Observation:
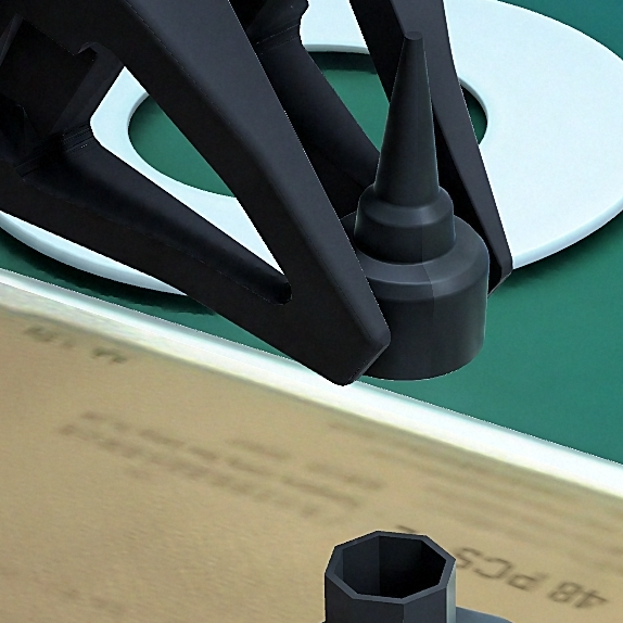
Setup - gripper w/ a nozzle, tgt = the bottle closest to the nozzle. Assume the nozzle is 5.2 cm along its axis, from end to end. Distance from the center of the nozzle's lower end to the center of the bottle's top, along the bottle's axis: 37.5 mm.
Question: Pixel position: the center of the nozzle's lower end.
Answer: (399, 334)

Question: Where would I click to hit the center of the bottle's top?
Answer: (390, 566)

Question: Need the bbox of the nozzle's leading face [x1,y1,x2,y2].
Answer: [314, 287, 484, 382]

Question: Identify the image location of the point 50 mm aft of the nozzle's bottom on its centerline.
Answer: (412, 47)

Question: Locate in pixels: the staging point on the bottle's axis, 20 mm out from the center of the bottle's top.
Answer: (389, 459)

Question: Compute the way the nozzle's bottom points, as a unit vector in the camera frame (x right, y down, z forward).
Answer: [-0.01, 0.82, 0.57]

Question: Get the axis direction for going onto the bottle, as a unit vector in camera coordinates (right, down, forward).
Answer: [0.03, 0.86, 0.51]

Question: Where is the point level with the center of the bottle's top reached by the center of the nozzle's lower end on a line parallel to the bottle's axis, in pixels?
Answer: (400, 537)

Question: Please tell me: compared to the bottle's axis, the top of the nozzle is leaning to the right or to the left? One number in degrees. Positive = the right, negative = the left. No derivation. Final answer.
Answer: 2

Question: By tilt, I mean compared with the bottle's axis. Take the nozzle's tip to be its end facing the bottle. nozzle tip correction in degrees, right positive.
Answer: 2

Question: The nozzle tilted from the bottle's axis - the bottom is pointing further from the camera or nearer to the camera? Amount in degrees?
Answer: Further, 4 degrees

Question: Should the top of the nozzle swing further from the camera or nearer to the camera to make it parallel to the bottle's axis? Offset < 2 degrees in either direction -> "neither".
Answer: Further

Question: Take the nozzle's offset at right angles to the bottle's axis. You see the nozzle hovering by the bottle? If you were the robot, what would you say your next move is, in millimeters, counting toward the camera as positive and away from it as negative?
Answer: +8.2 mm

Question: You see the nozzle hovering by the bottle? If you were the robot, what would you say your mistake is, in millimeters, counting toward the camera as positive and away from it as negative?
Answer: -8.2 mm
